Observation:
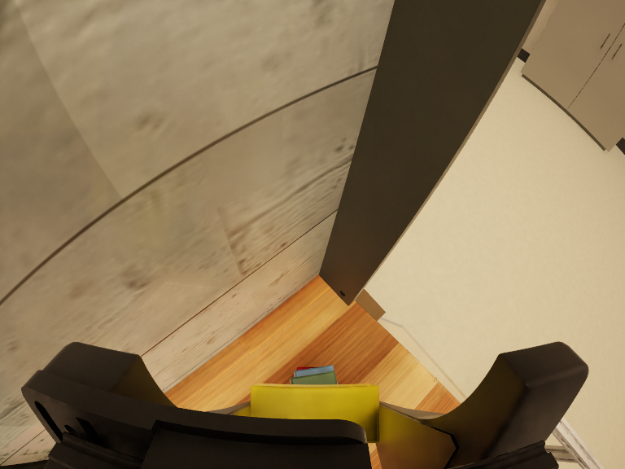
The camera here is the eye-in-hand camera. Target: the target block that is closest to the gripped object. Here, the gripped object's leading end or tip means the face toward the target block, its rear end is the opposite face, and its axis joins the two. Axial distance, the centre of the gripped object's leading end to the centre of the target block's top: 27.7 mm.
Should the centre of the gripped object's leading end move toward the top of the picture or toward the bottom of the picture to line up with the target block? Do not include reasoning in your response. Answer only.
up

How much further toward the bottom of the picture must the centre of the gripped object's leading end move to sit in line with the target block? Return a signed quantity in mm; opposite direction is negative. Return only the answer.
-6.8

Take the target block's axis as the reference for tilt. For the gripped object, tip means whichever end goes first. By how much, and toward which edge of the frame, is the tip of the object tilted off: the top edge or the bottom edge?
2° toward the top edge

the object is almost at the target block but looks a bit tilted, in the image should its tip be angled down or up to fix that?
its tip should be angled down.

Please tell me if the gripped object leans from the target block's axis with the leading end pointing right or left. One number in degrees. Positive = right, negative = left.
4

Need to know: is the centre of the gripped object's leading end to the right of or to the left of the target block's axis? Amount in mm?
4.1 mm left

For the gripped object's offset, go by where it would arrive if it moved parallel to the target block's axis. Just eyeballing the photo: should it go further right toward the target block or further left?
It should go further right.

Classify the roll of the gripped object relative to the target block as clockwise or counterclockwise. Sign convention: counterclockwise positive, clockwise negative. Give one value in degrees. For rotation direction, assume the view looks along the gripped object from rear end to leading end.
-10

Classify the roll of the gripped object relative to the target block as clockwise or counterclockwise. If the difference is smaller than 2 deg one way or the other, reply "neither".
clockwise
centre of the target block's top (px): (316, 395)
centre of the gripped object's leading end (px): (314, 409)
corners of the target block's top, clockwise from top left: (290, 377), (334, 370), (342, 412), (298, 420)
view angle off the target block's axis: 6 deg
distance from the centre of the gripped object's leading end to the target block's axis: 7.9 mm
